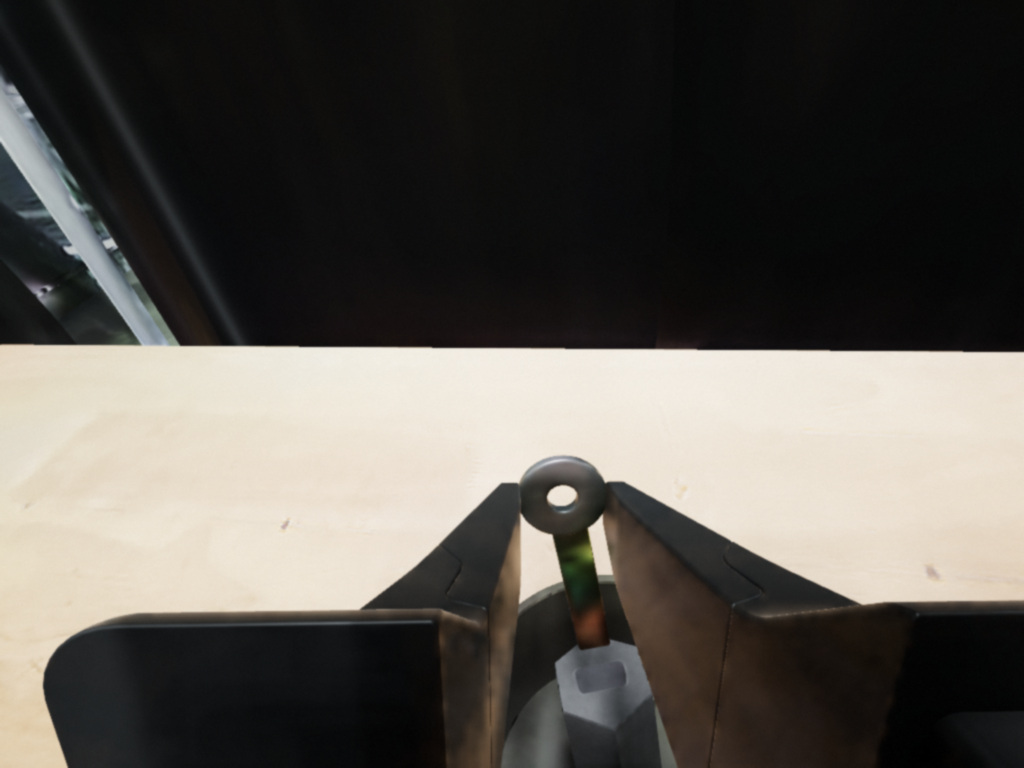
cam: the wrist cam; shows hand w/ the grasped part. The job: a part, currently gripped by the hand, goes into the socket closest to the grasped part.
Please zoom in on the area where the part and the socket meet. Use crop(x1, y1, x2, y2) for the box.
crop(460, 488, 740, 768)
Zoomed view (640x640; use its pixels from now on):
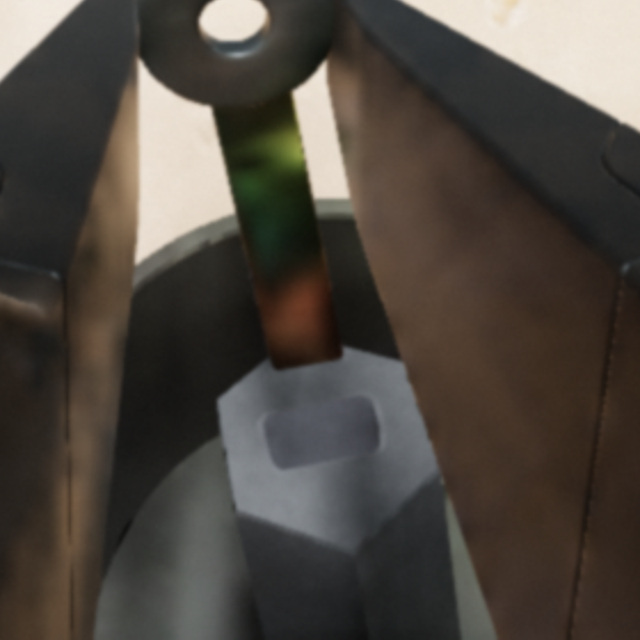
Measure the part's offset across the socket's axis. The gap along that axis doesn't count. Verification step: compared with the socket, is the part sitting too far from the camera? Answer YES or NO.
NO
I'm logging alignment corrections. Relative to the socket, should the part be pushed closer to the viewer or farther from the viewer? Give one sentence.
It should be pushed farther from the viewer.
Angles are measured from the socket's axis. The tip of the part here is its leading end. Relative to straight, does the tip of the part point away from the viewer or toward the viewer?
toward
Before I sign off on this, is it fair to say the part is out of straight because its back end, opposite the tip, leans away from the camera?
Yes
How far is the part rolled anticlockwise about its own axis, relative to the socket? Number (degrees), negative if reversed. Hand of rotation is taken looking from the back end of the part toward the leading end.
-3
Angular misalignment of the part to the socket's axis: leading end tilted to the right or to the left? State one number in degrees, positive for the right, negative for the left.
1
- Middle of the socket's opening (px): (322, 432)
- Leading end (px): (308, 363)
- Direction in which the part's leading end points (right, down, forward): [0.22, 0.91, 0.36]
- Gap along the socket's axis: 18.5 mm
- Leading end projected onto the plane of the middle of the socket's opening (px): (328, 470)
